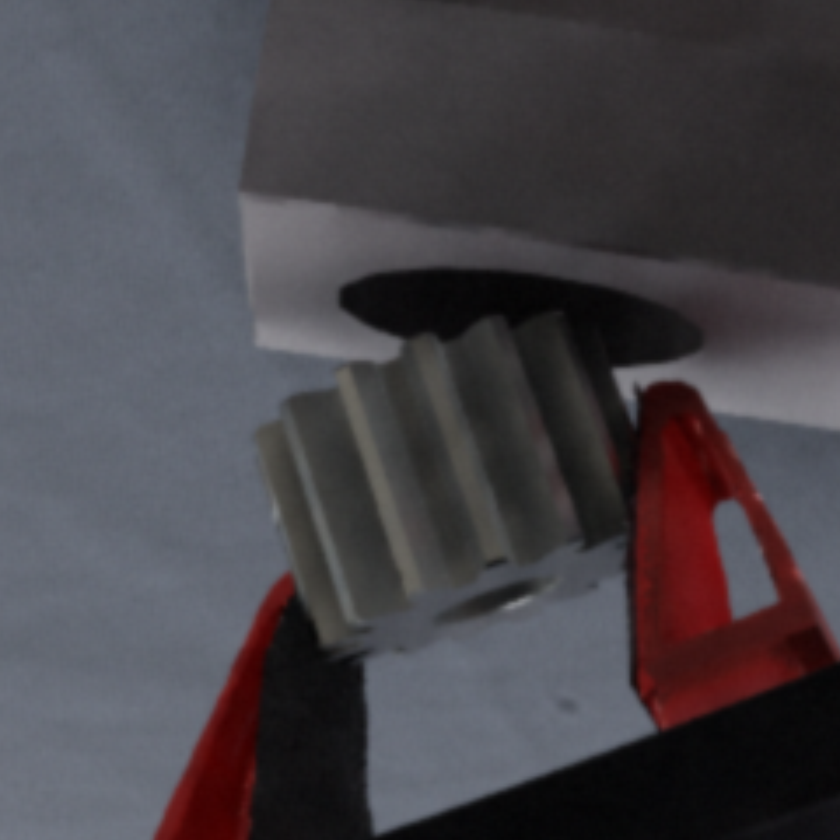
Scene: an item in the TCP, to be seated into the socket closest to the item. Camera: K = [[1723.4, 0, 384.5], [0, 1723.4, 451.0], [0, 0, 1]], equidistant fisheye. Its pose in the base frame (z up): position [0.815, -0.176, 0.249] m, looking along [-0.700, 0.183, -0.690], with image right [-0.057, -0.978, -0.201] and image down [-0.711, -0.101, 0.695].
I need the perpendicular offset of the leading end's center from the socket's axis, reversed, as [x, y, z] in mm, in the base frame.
[0.0, -10.1, 0.0]
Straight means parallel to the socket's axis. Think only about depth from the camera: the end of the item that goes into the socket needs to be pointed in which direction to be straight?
Toward the camera
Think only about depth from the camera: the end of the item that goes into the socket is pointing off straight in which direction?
Away from the camera
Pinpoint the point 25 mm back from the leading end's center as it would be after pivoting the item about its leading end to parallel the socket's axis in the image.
(397, 606)
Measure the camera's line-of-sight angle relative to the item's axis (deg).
73 degrees
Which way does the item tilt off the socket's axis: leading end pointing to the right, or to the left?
left
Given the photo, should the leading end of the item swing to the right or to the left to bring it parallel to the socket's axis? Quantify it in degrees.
right, 25 degrees
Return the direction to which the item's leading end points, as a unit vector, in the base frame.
[0.48, 0.44, -0.76]
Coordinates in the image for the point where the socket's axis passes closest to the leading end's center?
(511, 400)
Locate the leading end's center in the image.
(425, 392)
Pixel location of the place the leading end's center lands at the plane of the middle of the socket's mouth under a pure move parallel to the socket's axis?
(435, 314)
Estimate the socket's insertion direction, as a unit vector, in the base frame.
[0.58, 0.00, -0.82]
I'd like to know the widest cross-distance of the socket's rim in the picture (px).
367 px
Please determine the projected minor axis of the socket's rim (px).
90 px
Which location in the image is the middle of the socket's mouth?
(520, 322)
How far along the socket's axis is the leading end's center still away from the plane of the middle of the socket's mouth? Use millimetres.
9 mm
